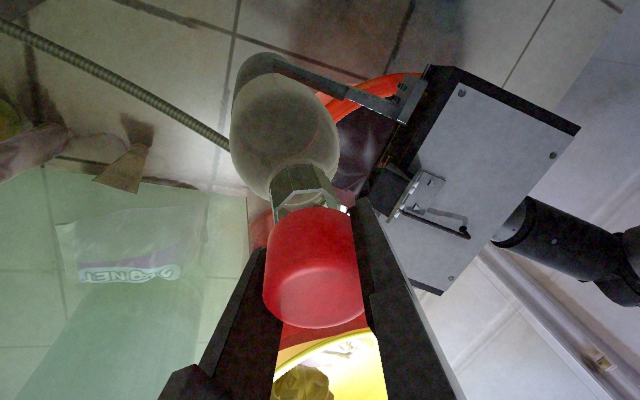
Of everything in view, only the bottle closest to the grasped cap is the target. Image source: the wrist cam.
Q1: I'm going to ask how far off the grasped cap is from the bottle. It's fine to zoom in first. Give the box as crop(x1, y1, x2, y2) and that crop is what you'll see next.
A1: crop(220, 150, 420, 350)
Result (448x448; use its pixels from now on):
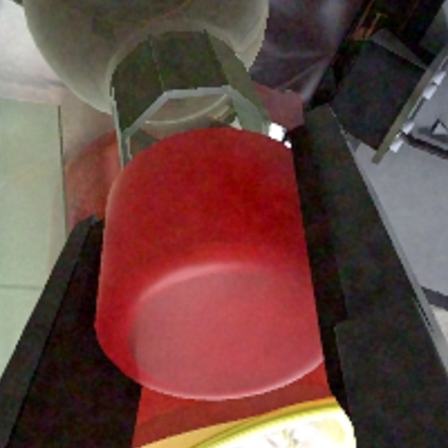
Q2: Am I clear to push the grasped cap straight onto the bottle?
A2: Not yet. Swing the grasped cap's tail end 9 degrees to the right, pivoting on its leading end. Shift the grasped cap 0.15 cm nearer to the camera. Then push it straight on.
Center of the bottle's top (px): (197, 152)
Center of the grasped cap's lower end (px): (213, 203)
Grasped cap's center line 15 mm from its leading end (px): (221, 284)
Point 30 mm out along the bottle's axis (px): (242, 294)
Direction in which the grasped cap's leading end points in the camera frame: [-0.08, -0.58, 0.81]
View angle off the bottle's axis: 38 degrees
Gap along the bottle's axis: 1.11 cm
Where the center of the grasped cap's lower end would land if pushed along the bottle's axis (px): (199, 159)
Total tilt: 9 degrees
